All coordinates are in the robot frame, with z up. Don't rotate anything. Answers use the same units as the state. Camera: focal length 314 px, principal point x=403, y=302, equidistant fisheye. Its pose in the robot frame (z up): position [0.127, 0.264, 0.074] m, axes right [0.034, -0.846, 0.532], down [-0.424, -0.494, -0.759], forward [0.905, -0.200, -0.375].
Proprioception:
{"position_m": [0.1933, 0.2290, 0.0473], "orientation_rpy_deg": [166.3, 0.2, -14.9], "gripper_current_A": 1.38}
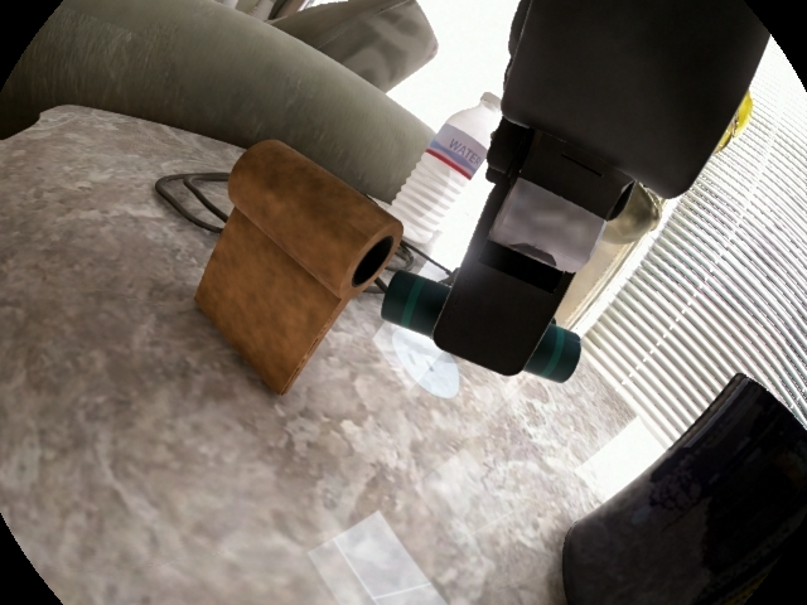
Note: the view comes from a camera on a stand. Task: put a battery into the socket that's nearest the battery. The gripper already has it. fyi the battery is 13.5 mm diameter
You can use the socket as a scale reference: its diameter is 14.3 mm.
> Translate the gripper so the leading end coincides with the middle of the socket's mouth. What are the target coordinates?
[0.1959, 0.2365, 0.0514]
